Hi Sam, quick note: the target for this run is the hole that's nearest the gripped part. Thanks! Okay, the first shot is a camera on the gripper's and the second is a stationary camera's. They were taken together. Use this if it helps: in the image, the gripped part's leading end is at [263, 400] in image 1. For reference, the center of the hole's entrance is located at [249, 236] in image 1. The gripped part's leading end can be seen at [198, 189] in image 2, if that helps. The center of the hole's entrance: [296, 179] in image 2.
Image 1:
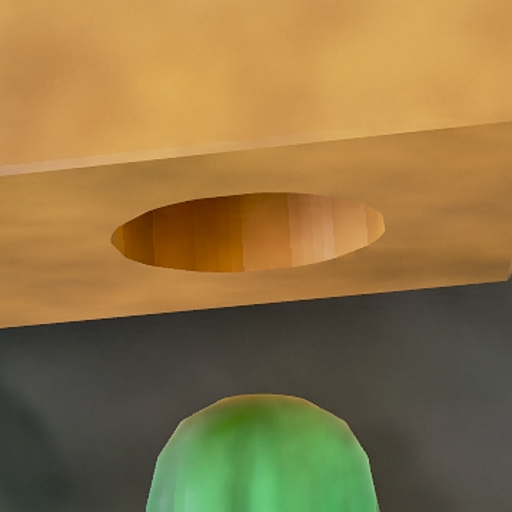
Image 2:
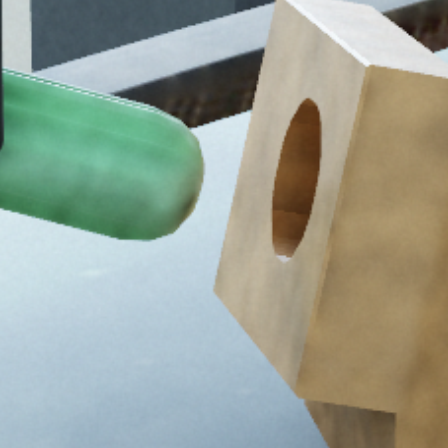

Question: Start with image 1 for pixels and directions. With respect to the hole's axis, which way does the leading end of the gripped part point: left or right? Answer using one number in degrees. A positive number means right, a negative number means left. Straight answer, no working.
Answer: +4

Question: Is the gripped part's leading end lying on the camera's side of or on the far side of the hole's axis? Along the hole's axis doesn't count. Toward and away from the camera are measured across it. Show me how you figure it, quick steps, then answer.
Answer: Image 1: leading end at [263, 400], hole at [249, 236]
Image 2: leading end at [198, 189], hole at [296, 179]
Let g be the gap along the axis, d the offset away from image 1's camera, and s the offset to the right in image 1
s ≈ 0.3 mm
In image 1 it looks 14.2 mm out along the axis: 0.96 g + 0.28 d = 14.2
In image 2 it looks 3.6 mm across the axis (down is positive): 0.95 d + 0.31 s = 3.6
Solving: g = 13.7 mm, d = 3.7 mm
Answer: far side

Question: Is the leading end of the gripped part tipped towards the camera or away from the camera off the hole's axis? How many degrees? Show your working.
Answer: If it were straight, the gripped part would be seen about 81° from end-on
It's seen about 77° from end-on
Its rear end leans 81 - 77 = 4° towards the camera, so its leading end points away from the camera
Answer: away, 4 deg

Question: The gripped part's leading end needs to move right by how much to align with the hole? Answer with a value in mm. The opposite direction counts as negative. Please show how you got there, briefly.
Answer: Leading end at [263, 400], hole at [249, 236]
Gap along the axis ≈ 13.7 mm
Pushed straight in, it lands at [253, 247]
Its miss has a component of 4.0 px right
Scale that way ≈ 11.34 px/mm
Offset = 4.0 / 11.34 = 0.4 mm
Answer: -0.4

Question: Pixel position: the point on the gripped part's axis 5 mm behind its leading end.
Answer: [263, 458]

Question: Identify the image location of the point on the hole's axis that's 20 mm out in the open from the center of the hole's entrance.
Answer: [263, 470]

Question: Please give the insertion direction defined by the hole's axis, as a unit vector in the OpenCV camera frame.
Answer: [-0.06, -0.95, 0.31]

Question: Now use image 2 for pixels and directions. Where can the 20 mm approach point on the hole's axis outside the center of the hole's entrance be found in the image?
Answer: [161, 157]

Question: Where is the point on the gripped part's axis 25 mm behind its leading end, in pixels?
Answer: [30, 145]

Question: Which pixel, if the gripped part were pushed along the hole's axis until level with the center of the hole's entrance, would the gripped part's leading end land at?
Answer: [290, 204]

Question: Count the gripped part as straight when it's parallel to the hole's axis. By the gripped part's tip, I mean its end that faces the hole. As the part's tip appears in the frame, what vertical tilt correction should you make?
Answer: Tip tilted up

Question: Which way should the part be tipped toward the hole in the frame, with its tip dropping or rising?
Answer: rising
